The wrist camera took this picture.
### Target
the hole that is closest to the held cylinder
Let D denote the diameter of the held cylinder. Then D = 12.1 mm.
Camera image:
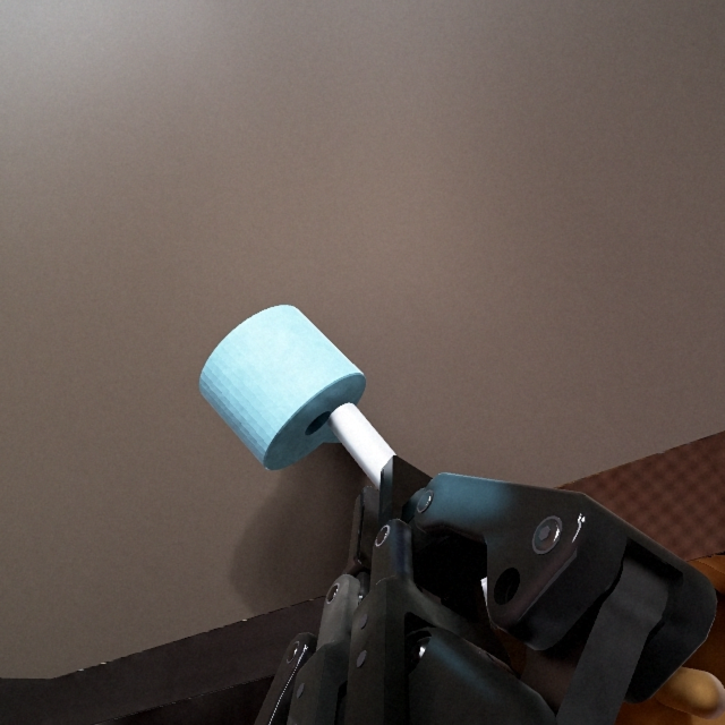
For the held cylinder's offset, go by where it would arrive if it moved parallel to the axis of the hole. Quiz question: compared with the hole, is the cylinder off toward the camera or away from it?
Toward it
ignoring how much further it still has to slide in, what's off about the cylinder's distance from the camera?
it's too close
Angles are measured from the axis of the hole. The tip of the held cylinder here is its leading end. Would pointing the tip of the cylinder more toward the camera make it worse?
No
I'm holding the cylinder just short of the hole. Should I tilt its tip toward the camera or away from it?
Toward the camera.
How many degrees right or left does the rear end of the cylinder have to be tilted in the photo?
4° right.
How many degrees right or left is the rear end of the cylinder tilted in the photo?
4° left.
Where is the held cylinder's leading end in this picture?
(340, 414)
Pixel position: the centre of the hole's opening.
(317, 423)
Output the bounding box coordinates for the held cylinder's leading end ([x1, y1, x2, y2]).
[326, 402, 354, 426]
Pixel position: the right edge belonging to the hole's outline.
(330, 411)
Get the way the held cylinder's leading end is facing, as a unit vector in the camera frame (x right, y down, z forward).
[-0.58, -0.65, 0.50]
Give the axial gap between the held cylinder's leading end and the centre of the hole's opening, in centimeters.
0.64 cm
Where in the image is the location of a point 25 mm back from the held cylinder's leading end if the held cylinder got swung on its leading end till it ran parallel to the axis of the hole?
(387, 463)
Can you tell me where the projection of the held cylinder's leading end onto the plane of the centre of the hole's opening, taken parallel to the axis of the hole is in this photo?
(329, 402)
